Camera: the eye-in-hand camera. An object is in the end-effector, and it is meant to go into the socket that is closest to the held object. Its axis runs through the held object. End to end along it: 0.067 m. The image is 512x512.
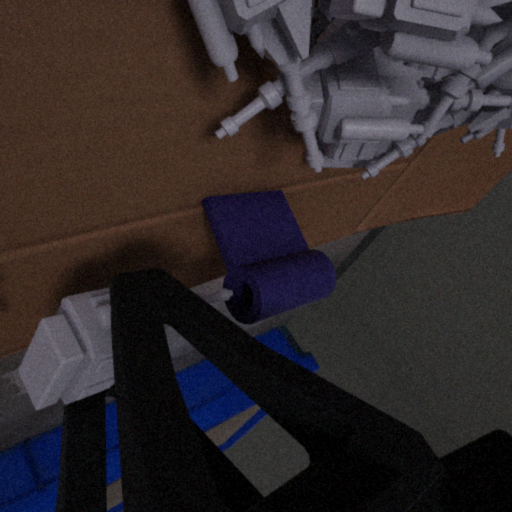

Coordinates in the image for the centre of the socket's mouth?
(241, 295)
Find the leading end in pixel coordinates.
(230, 292)
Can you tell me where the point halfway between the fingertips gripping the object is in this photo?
(111, 311)
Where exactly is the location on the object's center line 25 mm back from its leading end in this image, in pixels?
(172, 309)
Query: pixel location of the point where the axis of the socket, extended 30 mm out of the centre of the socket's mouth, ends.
(165, 317)
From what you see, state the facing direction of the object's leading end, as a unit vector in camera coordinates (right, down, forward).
[0.66, -0.14, 0.74]
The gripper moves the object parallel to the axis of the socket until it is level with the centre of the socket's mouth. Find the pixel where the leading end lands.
(235, 291)
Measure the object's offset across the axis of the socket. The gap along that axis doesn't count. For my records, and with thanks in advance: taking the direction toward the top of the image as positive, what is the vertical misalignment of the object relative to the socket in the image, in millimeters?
+2.0 mm
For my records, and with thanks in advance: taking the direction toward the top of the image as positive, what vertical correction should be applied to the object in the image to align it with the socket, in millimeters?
-2.0 mm
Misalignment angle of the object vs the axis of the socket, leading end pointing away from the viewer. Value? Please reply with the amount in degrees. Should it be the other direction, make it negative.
5
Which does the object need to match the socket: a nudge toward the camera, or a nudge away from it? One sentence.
It needs a nudge toward the camera.
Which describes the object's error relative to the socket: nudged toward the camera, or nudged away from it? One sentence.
It's nudged away from the camera.
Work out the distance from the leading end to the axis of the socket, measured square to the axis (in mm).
3.4
